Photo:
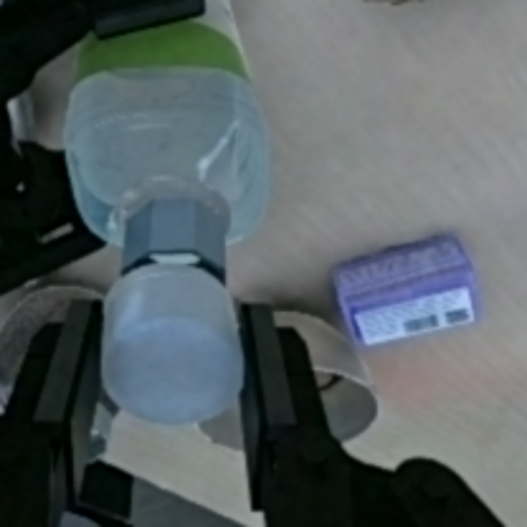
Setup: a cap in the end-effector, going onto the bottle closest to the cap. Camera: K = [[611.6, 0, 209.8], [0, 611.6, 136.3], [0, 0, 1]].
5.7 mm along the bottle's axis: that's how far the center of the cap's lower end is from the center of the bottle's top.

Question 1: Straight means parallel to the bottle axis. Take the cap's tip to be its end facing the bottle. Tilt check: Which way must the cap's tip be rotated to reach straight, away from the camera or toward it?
The tip must be rotated 15° toward the camera.
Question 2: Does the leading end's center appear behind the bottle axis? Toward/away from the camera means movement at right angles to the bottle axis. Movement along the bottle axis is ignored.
Yes
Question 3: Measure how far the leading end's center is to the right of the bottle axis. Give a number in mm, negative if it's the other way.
-1
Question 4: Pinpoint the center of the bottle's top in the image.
(173, 284)
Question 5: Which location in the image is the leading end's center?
(169, 314)
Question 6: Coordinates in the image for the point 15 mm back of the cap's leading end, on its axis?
(166, 361)
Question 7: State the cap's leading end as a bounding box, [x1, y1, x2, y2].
[103, 261, 234, 363]
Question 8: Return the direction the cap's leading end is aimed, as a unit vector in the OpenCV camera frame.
[-0.02, -0.43, 0.90]
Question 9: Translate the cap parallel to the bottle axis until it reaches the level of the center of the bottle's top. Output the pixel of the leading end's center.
(170, 295)
